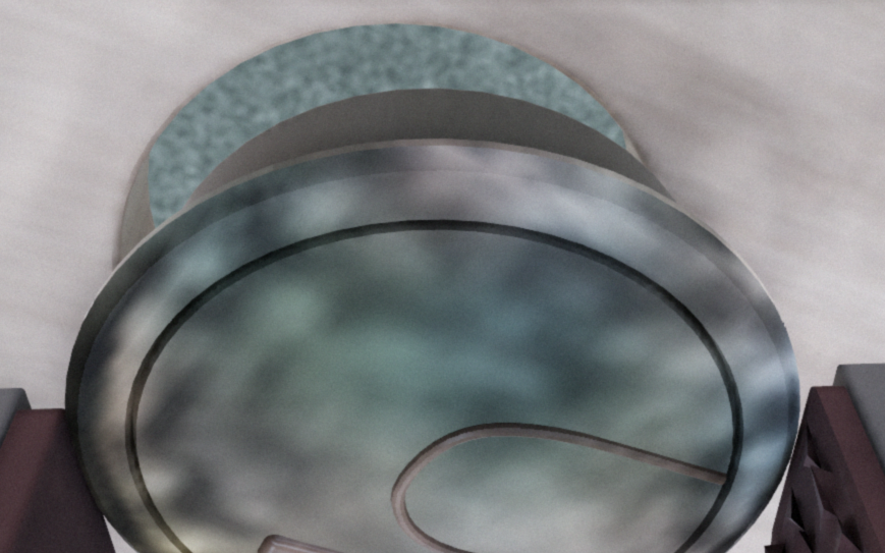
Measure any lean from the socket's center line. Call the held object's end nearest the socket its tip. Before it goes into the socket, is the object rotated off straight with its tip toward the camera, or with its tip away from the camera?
It's rotated with its tip toward the camera.
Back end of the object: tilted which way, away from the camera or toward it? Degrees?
Away from the camera, 6°
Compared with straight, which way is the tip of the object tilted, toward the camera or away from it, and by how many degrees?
Toward the camera, 6°
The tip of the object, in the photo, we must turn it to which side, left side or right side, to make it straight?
left
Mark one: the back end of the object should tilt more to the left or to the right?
right
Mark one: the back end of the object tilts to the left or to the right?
left
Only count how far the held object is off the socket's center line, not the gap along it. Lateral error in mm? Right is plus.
2.7 mm
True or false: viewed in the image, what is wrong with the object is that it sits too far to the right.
True
